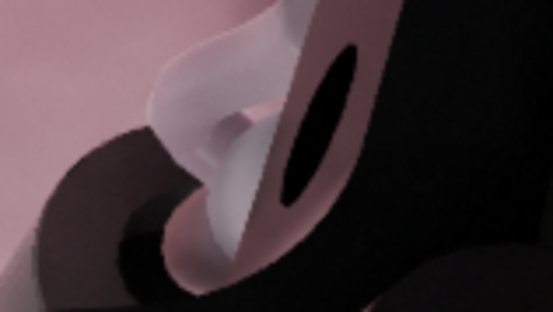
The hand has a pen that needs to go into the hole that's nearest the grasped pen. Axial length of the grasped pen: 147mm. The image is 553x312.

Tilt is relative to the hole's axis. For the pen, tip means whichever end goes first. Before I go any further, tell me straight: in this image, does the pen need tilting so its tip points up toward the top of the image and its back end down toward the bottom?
No
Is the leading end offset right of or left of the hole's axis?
right
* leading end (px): [213, 246]
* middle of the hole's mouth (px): [193, 255]
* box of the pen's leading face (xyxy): [159, 193, 266, 300]
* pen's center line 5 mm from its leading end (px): [228, 235]
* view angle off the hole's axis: 29.1 deg
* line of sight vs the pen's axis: 18.3 deg
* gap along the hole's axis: 3.3 mm
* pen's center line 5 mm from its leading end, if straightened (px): [230, 224]
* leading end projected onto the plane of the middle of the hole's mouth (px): [202, 260]
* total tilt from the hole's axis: 13.1 deg
